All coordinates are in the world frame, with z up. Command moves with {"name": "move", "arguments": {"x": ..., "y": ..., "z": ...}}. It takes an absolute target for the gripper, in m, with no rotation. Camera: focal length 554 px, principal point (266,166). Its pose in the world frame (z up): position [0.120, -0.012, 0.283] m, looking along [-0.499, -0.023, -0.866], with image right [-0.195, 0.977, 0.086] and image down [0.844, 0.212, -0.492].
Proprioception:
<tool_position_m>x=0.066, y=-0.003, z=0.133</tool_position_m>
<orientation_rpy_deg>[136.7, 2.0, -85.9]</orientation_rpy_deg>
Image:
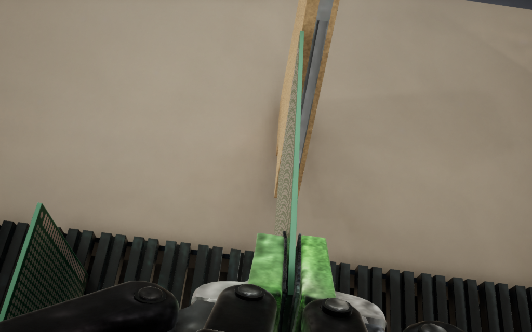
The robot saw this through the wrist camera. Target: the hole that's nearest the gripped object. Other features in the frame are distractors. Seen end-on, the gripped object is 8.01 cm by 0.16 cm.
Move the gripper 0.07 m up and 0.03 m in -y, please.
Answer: {"name": "move", "arguments": {"x": 0.066, "y": -0.033, "z": 0.203}}
